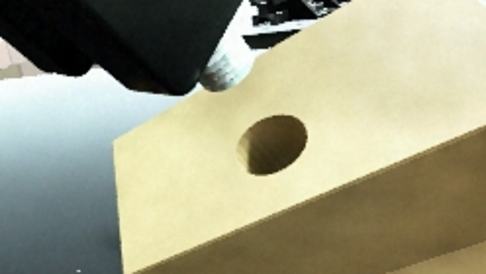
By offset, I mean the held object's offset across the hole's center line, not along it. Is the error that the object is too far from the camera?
No
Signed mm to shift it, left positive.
1.8 mm
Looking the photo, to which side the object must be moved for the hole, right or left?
Left
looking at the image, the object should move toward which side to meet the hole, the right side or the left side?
the left side
